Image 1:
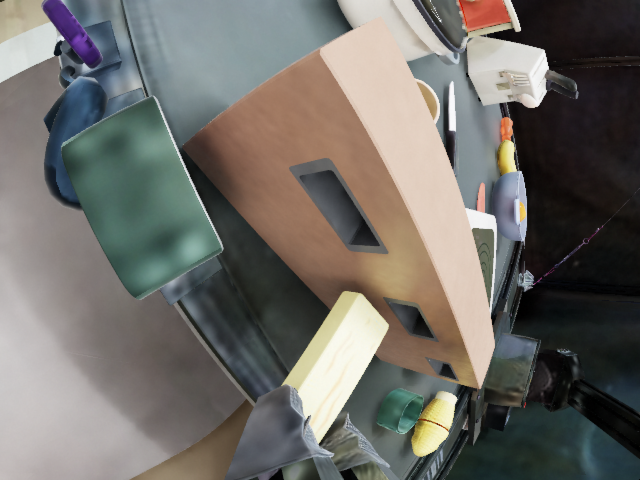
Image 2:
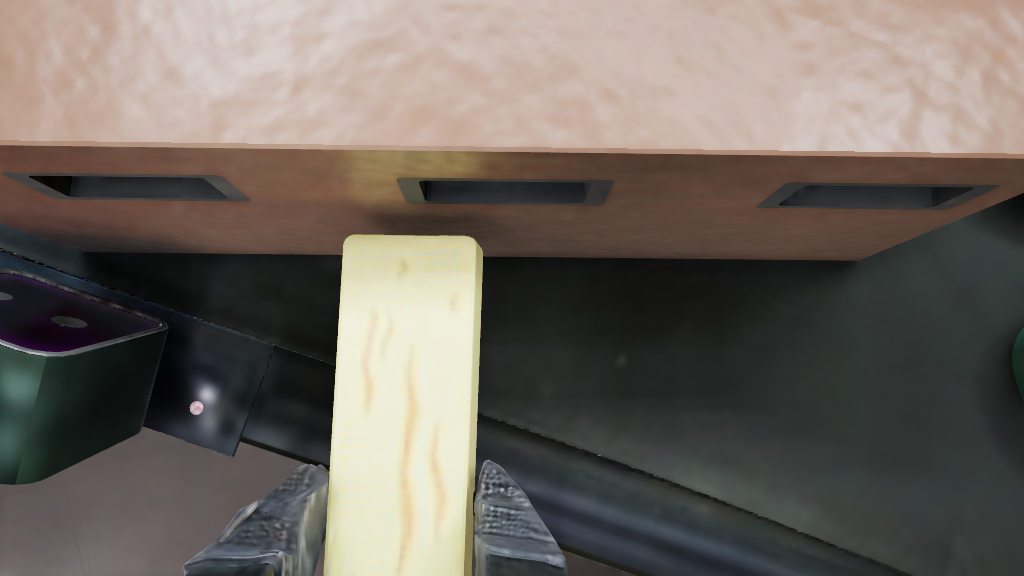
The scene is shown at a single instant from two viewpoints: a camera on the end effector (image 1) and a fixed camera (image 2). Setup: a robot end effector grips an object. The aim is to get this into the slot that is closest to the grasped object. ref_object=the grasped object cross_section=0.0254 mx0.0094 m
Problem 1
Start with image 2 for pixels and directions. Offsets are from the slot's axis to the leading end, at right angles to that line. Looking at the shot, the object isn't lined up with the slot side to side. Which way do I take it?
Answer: Right

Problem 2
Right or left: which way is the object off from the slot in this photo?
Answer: It's off to the left.

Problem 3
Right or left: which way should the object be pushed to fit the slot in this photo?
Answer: It should be pushed to the right.

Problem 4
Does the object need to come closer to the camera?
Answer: Yes.

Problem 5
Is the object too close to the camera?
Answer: No.

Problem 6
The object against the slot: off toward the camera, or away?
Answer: away
